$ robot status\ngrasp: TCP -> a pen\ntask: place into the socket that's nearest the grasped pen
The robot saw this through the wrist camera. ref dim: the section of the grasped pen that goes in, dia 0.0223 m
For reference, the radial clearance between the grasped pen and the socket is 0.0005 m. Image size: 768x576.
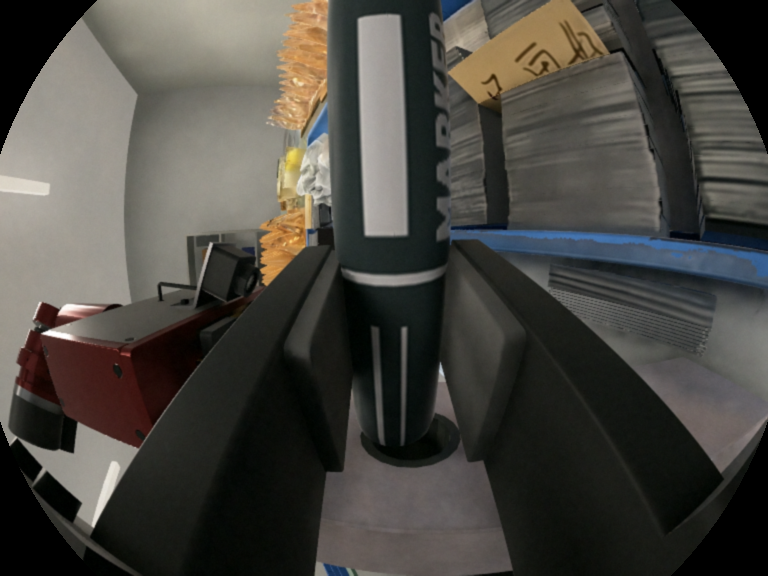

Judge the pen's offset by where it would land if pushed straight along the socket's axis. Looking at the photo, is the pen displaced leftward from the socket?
Yes
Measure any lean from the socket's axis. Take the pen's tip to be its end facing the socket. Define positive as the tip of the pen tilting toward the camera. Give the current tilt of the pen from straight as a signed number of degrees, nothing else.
-14.6
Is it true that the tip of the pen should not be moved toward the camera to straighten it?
No
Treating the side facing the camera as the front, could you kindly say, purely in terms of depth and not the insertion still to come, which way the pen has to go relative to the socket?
Toward the front
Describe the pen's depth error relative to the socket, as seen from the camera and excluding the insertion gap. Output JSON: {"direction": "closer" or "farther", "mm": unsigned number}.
{"direction": "farther", "mm": 1.7}
